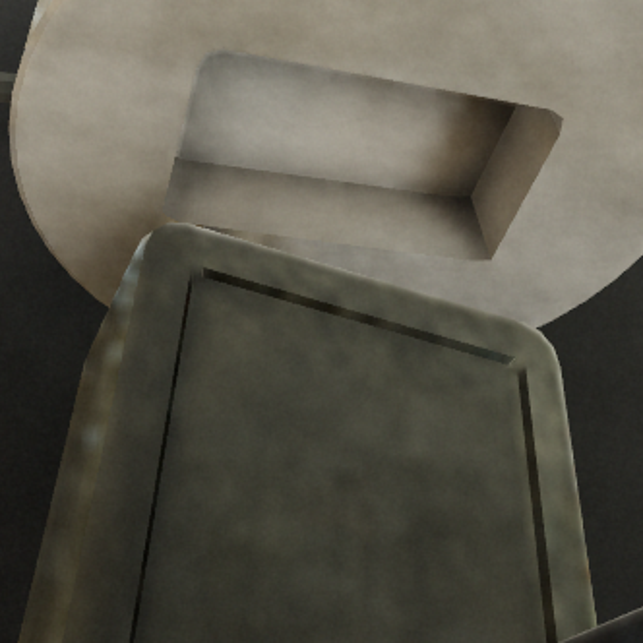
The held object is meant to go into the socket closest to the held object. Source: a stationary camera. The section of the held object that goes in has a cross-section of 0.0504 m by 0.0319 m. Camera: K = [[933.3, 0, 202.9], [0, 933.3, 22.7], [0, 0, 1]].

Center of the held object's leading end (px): (313, 325)
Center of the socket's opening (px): (357, 165)
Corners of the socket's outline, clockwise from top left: (201, 45), (575, 106), (487, 266), (160, 219)
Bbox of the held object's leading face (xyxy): [103, 208, 554, 418]
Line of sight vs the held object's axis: 61°
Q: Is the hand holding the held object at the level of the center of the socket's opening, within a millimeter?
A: No
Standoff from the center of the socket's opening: 24 mm
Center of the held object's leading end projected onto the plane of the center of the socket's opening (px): (299, 188)
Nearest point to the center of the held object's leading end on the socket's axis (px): (382, 301)
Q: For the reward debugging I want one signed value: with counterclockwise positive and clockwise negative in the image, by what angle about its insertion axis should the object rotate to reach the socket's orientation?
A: 6°
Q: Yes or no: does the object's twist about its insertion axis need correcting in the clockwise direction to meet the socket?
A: No
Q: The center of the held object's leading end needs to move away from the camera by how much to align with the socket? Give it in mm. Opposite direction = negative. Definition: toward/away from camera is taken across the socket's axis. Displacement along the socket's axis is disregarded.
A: -3
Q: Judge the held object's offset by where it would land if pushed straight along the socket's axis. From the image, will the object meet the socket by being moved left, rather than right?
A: No
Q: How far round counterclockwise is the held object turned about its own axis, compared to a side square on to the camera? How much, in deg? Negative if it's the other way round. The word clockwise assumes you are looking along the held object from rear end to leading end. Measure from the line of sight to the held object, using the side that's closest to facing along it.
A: -20
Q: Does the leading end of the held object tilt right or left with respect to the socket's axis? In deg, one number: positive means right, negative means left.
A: 8
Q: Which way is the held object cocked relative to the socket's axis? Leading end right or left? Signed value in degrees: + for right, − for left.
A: 8
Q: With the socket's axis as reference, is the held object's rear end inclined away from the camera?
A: Yes
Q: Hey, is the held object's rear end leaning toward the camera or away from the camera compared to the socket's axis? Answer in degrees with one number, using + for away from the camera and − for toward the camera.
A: 8
